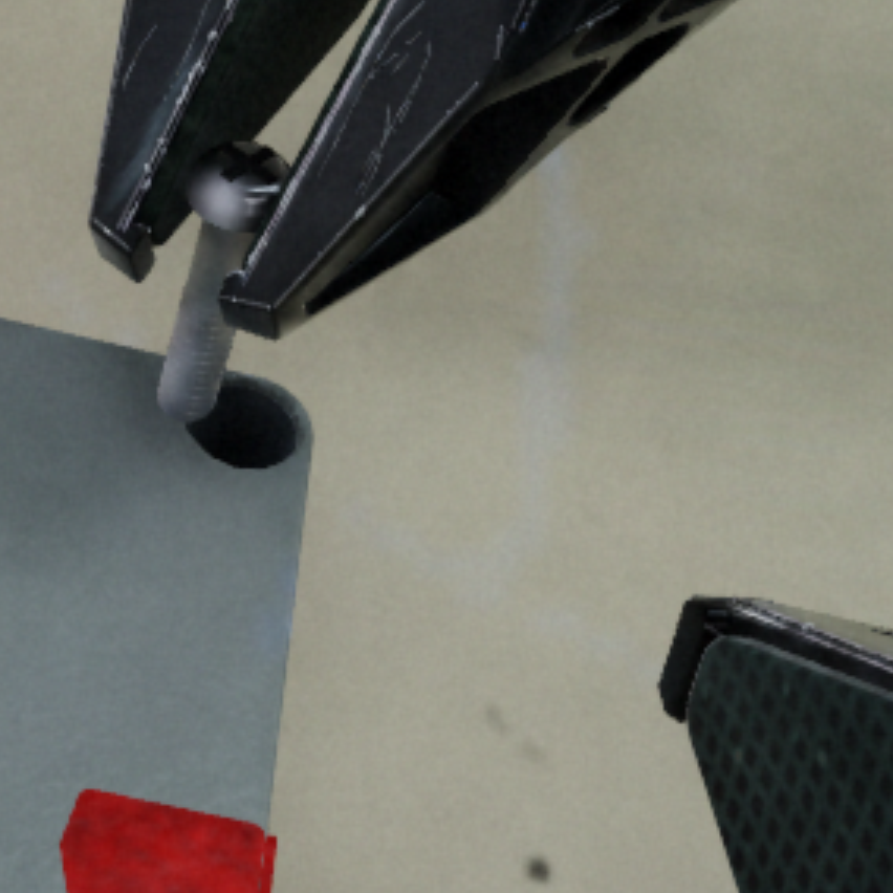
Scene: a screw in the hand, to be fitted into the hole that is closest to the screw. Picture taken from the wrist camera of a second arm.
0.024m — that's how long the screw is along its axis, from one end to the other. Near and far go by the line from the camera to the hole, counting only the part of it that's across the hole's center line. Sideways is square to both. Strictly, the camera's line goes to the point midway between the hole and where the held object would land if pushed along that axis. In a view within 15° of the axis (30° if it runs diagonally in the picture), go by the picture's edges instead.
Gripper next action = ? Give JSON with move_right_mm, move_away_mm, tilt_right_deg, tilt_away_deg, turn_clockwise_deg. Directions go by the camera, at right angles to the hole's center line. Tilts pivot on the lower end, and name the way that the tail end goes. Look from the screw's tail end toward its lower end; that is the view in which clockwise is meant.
{"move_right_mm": 4.4, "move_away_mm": 2.5, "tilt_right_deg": 3, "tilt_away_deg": -1, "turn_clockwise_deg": 0}
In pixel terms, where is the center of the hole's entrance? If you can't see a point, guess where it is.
[243, 422]
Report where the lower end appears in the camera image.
[183, 405]
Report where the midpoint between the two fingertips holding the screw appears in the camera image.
[176, 293]
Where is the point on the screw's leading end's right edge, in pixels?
[212, 414]
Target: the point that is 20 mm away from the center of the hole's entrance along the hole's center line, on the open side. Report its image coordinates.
[317, 238]
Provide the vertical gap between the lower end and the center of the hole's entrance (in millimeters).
2.4 mm
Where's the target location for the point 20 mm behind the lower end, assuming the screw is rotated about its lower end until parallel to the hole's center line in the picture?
[252, 217]
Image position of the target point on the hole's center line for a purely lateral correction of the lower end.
[251, 402]
